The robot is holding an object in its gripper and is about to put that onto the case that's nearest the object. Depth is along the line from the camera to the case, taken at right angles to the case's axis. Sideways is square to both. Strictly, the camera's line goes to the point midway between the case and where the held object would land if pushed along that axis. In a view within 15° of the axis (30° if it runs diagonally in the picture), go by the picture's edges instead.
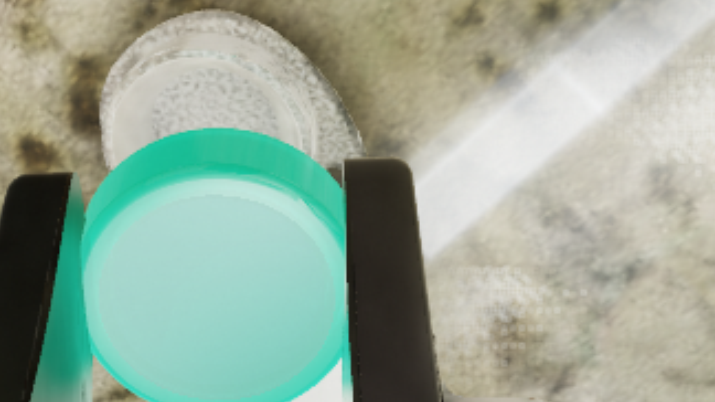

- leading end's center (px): (220, 255)
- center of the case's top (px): (206, 148)
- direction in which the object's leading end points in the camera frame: [0.01, -0.30, 0.96]
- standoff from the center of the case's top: 22.4 mm
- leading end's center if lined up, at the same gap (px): (162, 241)
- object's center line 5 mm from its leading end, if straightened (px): (211, 280)
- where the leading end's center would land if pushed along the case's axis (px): (256, 159)
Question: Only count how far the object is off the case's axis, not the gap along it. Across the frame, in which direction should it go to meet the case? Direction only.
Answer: left
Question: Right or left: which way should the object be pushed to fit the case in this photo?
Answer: It should be pushed to the left.
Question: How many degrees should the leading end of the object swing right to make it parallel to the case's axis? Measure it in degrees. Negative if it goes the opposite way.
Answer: 8
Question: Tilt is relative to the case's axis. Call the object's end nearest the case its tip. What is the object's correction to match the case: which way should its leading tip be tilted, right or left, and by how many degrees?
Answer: Right, 8 degrees
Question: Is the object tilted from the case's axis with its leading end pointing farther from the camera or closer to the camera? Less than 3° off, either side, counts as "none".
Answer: farther
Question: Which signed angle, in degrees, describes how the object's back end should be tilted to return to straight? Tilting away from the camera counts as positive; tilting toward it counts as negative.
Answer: +4°
